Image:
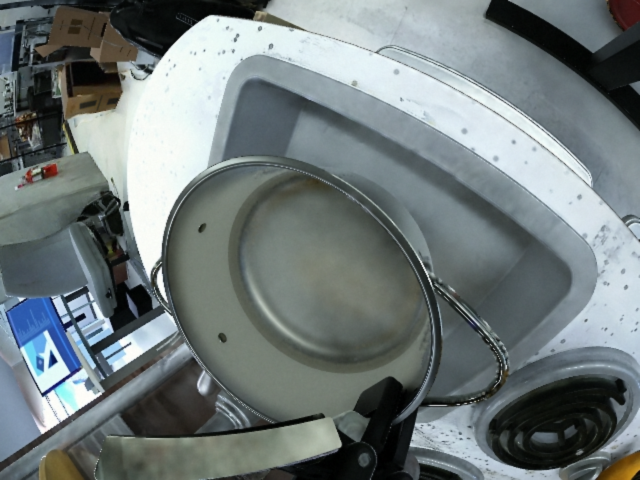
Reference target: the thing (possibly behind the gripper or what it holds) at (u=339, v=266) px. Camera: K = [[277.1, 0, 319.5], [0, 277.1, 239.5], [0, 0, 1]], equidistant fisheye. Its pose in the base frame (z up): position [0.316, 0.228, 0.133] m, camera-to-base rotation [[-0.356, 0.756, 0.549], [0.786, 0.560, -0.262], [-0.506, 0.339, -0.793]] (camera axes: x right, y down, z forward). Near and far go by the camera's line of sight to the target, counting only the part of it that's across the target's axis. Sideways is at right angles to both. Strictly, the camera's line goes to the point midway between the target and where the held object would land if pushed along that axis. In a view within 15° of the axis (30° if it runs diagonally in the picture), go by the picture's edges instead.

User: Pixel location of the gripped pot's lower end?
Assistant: (326, 273)
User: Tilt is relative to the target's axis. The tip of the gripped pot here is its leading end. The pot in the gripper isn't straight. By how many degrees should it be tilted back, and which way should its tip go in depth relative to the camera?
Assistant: 8°, tip toward the camera
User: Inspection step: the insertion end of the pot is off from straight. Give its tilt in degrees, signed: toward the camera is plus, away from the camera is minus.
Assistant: -8°
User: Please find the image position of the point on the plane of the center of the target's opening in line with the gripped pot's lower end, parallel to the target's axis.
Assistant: (336, 264)
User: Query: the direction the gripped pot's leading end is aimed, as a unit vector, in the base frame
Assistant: [0.14, -0.05, -0.99]
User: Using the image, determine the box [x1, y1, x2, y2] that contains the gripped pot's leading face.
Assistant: [252, 180, 421, 349]
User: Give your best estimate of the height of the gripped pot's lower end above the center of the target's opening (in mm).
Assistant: 12.3
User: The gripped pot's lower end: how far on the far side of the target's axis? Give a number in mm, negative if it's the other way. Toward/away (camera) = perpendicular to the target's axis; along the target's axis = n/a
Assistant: 0.5
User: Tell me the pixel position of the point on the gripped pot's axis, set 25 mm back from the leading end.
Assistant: (306, 292)
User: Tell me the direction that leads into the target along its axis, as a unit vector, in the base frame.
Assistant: [0.00, 0.00, -1.00]
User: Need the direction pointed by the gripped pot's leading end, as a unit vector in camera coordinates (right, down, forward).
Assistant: [0.41, -0.26, 0.87]
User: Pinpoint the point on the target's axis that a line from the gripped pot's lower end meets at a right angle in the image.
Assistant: (329, 275)
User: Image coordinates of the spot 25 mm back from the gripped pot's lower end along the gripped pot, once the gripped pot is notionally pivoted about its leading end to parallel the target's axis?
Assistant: (302, 295)
